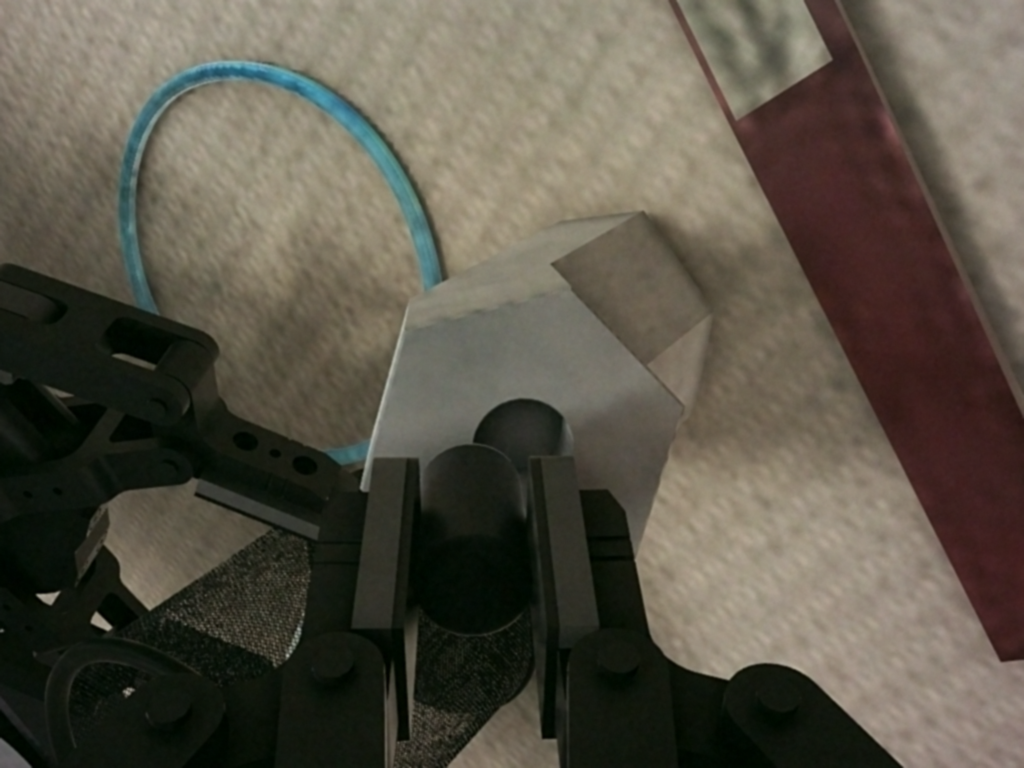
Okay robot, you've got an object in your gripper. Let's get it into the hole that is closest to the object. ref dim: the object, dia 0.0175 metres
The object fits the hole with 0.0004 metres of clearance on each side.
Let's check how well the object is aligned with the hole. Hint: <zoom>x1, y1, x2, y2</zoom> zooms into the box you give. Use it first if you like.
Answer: <zoom>300, 310, 660, 670</zoom>
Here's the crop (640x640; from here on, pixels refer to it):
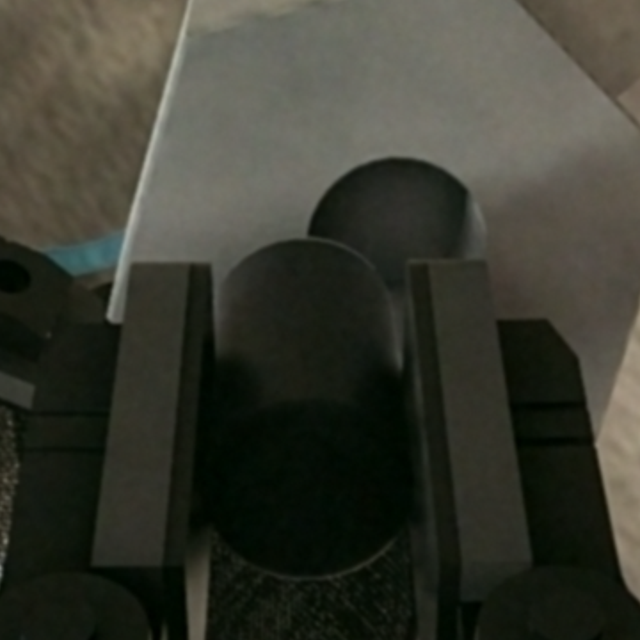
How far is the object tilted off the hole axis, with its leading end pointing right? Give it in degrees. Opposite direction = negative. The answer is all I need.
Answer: 2.7
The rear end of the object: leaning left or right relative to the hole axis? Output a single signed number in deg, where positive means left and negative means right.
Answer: 2.7
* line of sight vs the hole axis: 15.5 degrees
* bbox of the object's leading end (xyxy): [211, 231, 392, 389]
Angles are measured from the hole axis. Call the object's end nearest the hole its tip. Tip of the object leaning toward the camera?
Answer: Yes
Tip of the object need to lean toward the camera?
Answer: No
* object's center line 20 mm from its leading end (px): x=306, y=424
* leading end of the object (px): x=302, y=311
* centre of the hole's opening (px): x=396, y=245
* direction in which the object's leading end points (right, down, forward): [-0.05, -0.41, 0.91]
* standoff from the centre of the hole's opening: 10.1 mm
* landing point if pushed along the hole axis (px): x=299, y=283
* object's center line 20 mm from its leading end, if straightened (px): x=308, y=378
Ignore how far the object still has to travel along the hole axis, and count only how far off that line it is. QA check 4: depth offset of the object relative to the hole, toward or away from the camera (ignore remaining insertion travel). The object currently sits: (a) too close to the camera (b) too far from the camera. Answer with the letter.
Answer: b
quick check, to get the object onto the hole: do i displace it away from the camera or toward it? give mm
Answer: toward the camera, 2.0 mm
